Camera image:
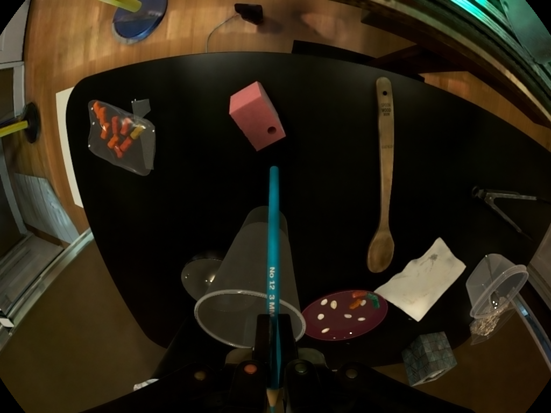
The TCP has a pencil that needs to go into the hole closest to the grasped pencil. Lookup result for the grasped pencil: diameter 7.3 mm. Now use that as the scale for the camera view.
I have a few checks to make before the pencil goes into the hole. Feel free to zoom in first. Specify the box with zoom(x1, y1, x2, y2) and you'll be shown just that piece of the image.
zoom(210, 110, 320, 220)
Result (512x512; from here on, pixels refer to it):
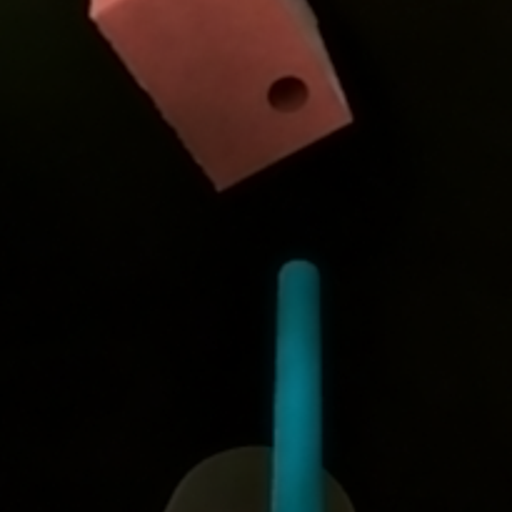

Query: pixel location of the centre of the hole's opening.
(288, 94)

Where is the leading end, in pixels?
(299, 272)

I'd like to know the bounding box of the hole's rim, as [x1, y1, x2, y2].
[267, 75, 309, 112]

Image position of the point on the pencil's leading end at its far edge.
(303, 286)

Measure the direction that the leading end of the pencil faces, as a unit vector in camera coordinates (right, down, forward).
[0.00, -0.80, 0.60]

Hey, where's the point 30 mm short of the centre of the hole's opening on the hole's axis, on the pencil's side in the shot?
(310, 169)

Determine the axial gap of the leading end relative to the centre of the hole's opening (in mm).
41

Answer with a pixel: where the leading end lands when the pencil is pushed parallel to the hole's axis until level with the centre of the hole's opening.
(271, 157)

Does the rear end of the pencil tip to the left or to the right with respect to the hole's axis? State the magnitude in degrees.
10 degrees left

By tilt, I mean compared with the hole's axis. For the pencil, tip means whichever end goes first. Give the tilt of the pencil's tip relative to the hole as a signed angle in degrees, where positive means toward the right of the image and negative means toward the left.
+10°

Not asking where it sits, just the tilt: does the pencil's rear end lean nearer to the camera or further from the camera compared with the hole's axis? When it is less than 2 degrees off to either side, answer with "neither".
further

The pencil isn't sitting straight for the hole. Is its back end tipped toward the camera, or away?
Away

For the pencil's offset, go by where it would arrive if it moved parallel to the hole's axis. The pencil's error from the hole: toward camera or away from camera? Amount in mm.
Away from camera, 14 mm.

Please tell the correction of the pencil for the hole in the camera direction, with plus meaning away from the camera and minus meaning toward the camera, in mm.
-14 mm

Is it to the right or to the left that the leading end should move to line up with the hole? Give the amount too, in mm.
7 mm right

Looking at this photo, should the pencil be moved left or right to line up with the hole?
It should be moved right.

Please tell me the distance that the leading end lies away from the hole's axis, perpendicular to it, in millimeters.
15
